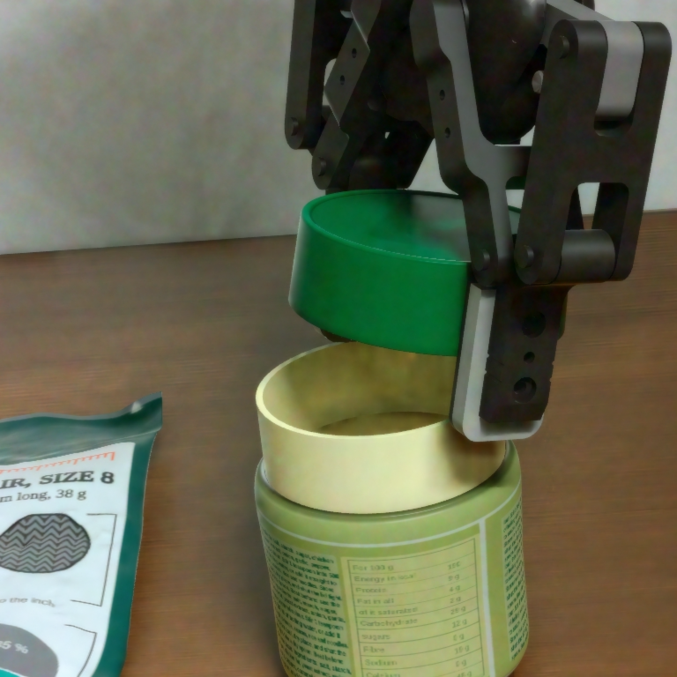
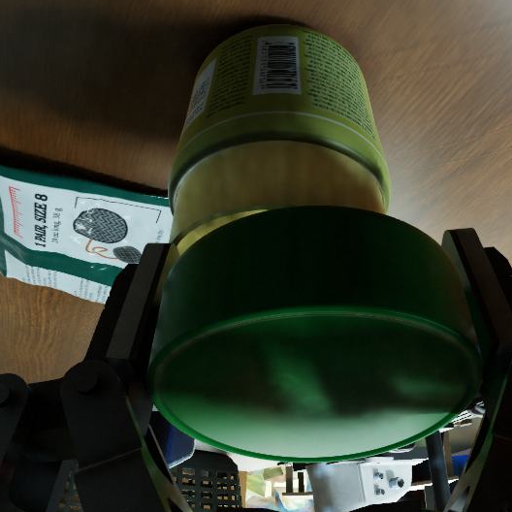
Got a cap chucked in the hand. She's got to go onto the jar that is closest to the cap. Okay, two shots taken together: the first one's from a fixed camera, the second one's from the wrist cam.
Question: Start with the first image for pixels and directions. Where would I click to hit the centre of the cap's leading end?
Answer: (426, 312)

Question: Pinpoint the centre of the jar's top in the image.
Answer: (377, 384)

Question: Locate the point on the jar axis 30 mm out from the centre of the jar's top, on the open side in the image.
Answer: (365, 274)

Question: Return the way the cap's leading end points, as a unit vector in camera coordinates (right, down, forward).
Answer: [-0.10, 0.95, 0.30]

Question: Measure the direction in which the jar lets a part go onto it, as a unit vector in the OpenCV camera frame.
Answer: [0.10, 0.91, 0.40]

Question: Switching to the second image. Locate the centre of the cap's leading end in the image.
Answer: (313, 321)

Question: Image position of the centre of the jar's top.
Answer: (279, 274)

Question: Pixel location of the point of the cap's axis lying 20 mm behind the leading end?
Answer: (315, 397)

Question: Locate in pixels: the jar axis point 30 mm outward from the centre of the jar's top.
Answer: (279, 380)

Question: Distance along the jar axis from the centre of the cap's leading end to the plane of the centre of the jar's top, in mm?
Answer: 19.5 mm

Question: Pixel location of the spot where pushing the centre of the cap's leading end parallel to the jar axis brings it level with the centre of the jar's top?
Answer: (309, 250)

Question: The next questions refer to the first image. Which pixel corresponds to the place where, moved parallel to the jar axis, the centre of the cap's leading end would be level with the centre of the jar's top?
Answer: (433, 383)

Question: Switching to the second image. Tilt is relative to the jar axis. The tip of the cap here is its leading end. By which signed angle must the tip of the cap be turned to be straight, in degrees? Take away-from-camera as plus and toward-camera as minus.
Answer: -13°

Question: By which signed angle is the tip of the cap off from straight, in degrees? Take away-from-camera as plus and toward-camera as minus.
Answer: +13°

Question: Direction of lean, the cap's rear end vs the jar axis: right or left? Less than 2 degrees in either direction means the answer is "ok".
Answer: ok

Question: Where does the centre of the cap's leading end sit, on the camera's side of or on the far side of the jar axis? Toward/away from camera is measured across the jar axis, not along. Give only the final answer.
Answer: camera's side
